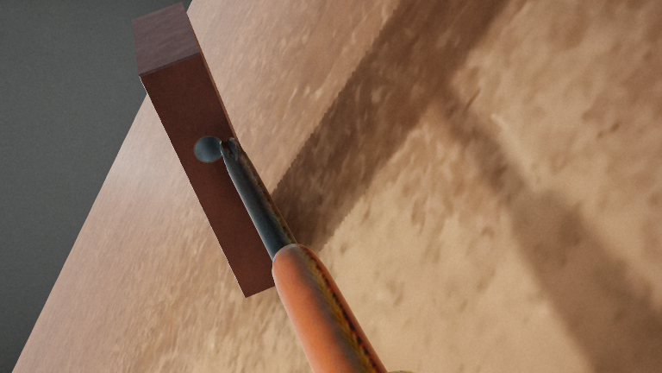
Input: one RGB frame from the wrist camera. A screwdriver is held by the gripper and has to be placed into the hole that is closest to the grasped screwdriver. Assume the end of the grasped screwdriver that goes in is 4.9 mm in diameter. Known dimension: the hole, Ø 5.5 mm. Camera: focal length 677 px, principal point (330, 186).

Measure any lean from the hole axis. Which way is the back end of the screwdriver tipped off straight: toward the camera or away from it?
The back end is tipped away from the camera.

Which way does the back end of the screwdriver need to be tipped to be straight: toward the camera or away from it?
The back end needs to be tipped toward the camera.

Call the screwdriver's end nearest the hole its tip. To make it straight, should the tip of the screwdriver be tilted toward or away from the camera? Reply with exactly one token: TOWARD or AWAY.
AWAY

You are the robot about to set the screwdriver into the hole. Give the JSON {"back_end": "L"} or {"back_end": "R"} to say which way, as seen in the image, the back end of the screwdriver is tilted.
{"back_end": "R"}

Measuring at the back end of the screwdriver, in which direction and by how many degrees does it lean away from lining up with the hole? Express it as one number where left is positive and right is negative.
-5°

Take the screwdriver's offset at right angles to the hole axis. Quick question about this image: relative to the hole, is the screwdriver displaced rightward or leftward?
It's displaced rightward.

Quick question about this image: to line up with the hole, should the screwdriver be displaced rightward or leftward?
It should be displaced leftward.

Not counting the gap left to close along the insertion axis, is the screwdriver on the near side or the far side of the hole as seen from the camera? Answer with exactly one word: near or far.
near
